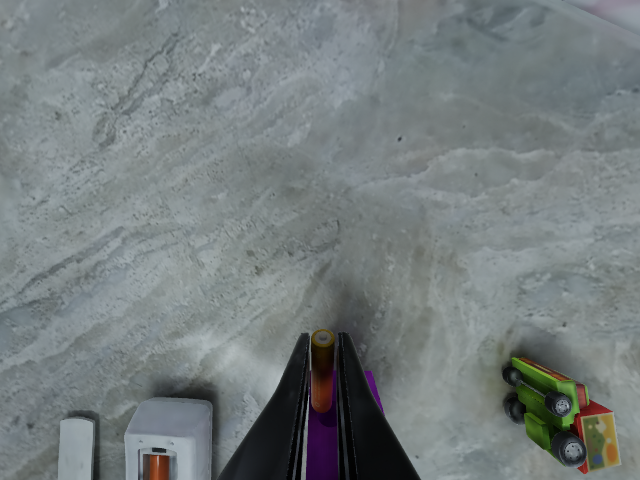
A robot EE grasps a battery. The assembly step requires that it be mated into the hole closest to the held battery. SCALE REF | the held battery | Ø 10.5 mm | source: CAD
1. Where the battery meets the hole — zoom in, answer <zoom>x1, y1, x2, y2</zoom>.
<zoom>260, 330, 390, 460</zoom>
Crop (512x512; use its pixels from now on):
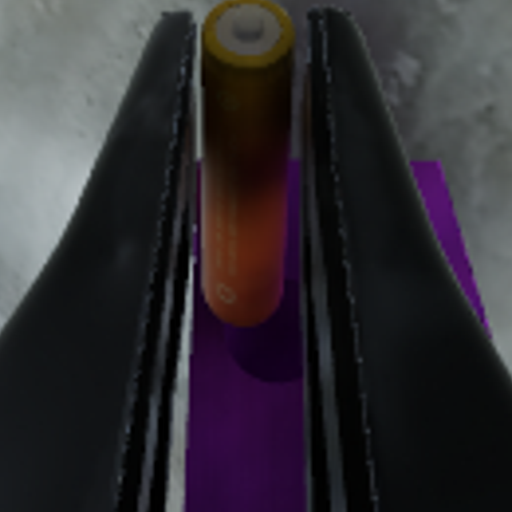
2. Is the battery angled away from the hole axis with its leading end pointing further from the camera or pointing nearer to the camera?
Further
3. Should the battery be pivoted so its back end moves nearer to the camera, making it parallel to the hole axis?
No
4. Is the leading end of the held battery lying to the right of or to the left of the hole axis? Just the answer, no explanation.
Left
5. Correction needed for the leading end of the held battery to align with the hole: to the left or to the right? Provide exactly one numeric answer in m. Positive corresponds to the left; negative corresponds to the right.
-0.0042
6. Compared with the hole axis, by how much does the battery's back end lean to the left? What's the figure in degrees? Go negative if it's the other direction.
0
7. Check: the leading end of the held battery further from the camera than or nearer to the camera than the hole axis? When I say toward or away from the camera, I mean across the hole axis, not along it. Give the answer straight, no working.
Further
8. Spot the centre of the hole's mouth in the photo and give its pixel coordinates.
(274, 325)
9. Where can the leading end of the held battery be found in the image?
(243, 285)
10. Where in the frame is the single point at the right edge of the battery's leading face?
(283, 288)
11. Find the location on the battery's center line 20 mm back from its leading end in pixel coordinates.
(245, 175)
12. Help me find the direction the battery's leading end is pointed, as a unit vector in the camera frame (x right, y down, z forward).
[-0.01, 0.94, 0.35]
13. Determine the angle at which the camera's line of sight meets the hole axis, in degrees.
36°
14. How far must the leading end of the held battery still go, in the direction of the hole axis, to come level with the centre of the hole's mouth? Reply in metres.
0.0023 m
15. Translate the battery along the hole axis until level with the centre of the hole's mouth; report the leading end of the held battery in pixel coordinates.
(242, 299)
